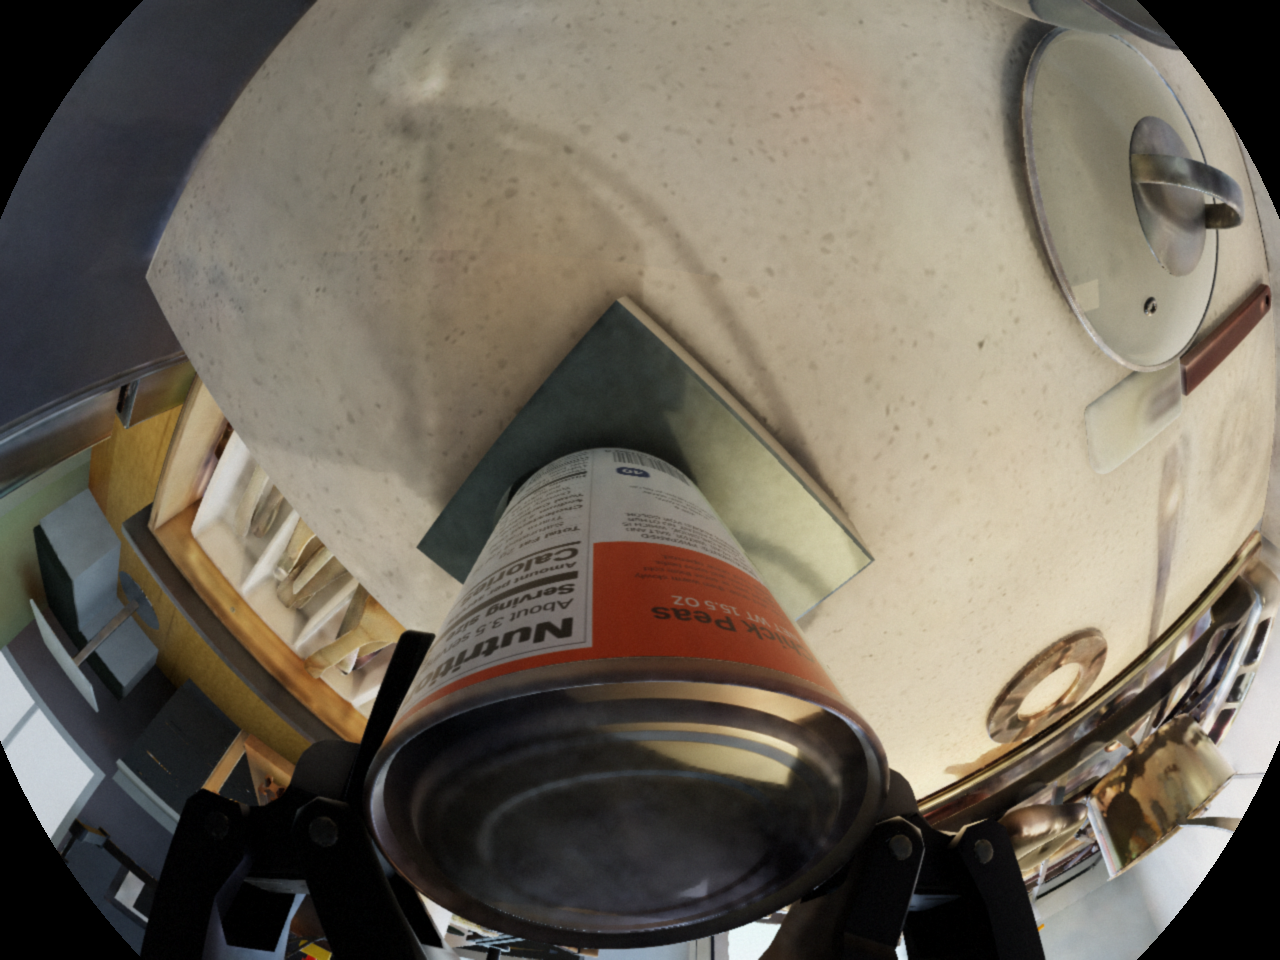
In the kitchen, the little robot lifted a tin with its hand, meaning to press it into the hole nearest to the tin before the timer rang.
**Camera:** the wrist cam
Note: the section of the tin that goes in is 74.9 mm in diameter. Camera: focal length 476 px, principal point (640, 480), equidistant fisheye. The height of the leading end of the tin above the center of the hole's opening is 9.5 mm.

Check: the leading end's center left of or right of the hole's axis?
Right

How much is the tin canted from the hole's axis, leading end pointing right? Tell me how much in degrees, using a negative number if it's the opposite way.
-6

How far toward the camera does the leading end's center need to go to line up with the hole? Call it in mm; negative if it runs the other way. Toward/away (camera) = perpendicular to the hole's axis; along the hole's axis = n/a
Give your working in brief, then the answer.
Leading end at (608, 556), hole at (591, 554)
Gap along the axis ≈ 9.5 mm
Pushed straight in, it lands at (612, 541)
Its miss has a component of 17.1 px toward the camera
Scale that way ≈ 2.32 px/mm
Offset = 17.1 / 2.32 = 7.4 mm
Answer: -7.4

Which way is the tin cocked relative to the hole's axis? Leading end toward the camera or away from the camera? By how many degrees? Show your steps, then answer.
Leading end at (608, 556)
50 mm back along its center line: (614, 639)
If it were straight, that would be at (584, 665)
The difference has a component of 28.2 px toward the camera
At about 2.76 px/mm, that's 28.2 / 2.76 = 10.2 mm
Its tail end leans asin(10.2 / 50) = 12° that way, so its leading end points away from the camera
Answer: 12° away

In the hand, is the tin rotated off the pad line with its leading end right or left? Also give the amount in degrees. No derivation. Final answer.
1° left
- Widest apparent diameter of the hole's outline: 208 px
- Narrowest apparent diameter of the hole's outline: 171 px
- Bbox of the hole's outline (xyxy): [492, 456, 697, 631]
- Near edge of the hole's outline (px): (614, 460)
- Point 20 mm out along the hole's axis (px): (582, 587)
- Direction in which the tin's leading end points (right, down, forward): [-0.09, -0.25, 0.96]
